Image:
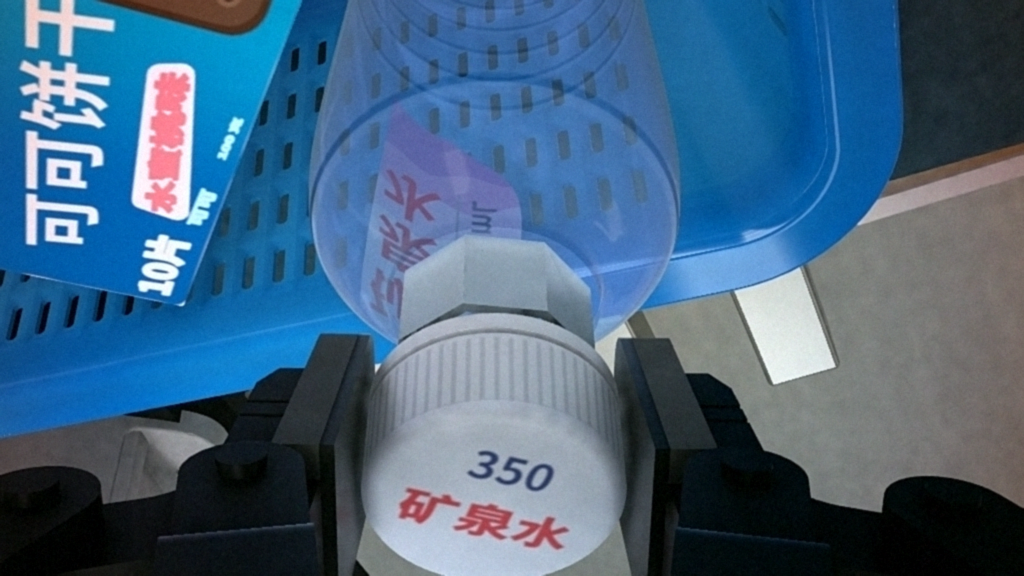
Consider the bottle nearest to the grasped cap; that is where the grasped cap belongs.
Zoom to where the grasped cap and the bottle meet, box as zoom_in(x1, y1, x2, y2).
zoom_in(360, 220, 700, 560)
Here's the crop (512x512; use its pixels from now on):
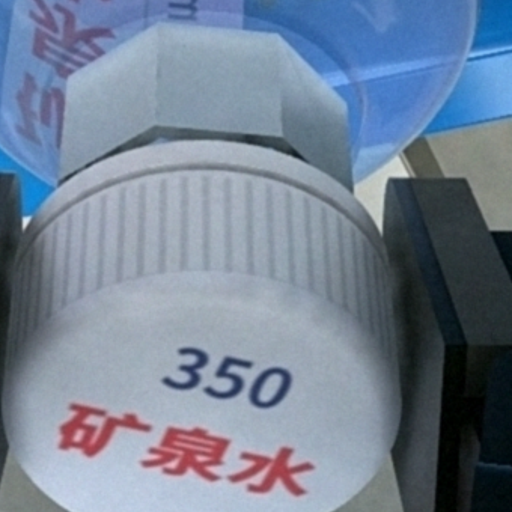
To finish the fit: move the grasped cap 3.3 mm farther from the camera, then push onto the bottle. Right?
Not yet. That move goes the wrong way. Swing the grasped cap's rear end 3.4° farther from the camera, pivoting on its leading end. Shift the grasped cap 3.3 mm closer to the camera. Then push it straight on.
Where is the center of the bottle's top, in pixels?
[201, 236]
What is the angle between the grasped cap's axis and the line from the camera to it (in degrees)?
45.1°
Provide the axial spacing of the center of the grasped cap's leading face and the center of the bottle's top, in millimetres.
2.2 mm
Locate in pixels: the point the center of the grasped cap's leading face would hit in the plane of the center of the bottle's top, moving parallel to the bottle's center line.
[201, 261]
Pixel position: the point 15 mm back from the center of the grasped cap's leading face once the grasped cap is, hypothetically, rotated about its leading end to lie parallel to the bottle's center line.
[201, 418]
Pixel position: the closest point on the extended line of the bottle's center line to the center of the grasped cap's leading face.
[201, 254]
